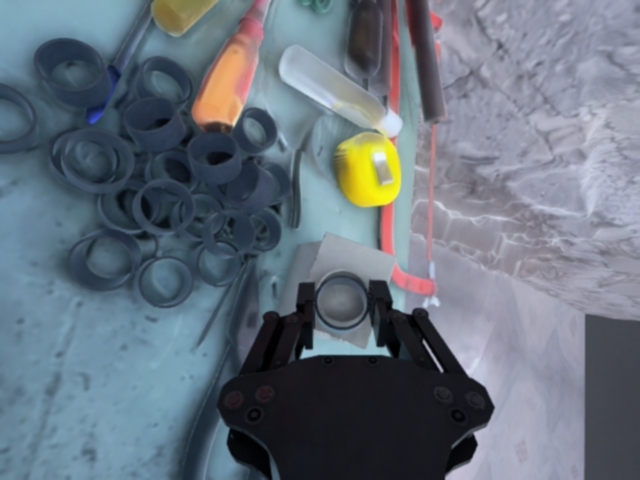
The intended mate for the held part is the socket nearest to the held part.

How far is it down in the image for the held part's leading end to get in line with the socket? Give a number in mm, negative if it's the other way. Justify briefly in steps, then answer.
Leading end at (340, 307), socket at (342, 295)
Gap along the axis ≈ 12.1 mm
Pushed straight in, it lands at (341, 307)
Its miss has a component of 12.8 px down in the image
Scale that way ≈ 1.66 px/mm
Offset = 12.8 / 1.66 = 7.7 mm
=> -7.7
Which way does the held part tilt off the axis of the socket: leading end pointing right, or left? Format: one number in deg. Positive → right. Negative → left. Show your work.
Leading end at (340, 307)
10 mm back along its center line: (341, 303)
If it were straight, that would be at (340, 306)
The difference has a component of 1.0 px right
At about 1.84 px/mm, that's 1.0 / 1.84 = 0.5 mm
Its tail end leans asin(0.5 / 10) = 3° that way, so its leading end points left
=> -3
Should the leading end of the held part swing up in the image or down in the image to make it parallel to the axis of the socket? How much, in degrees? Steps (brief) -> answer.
Leading end at (340, 307)
10 mm back along its center line: (341, 303)
If it were straight, that would be at (340, 306)
The difference has a component of 3.0 px up in the image
At about 1.88 px/mm, that's 3.0 / 1.88 = 1.6 mm
Its tail end leans asin(1.6 / 10) = 9° that way, so its leading end points down in the image
=> up, 9°
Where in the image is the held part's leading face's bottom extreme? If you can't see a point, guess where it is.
(341, 333)
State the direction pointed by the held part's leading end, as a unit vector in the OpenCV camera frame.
[0.02, 0.39, 0.92]
